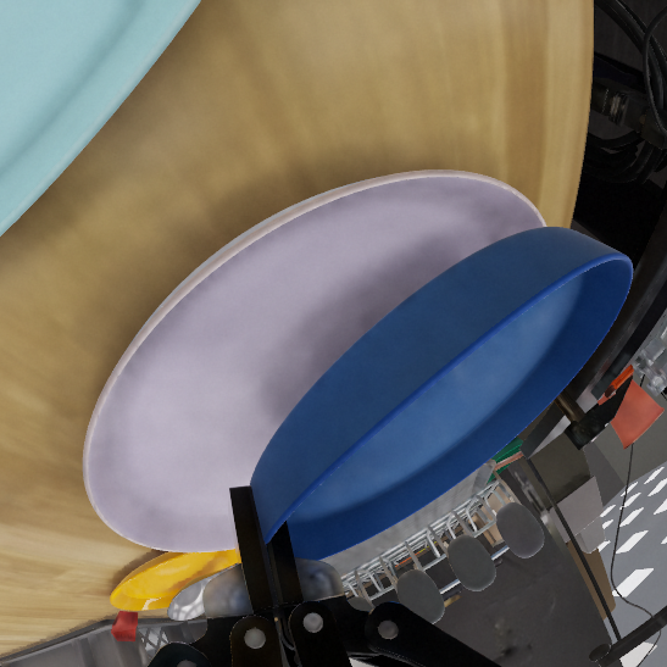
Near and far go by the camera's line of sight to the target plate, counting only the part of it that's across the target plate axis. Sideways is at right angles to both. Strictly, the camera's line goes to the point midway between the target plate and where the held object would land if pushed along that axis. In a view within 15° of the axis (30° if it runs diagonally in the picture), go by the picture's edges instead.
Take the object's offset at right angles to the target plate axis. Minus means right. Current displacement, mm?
-34 mm

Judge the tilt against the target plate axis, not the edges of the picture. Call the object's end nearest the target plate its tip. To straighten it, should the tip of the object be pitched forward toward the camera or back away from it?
The tip should be pitched back away from the camera.

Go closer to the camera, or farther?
Farther.

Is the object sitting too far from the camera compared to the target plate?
No

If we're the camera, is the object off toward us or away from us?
toward us
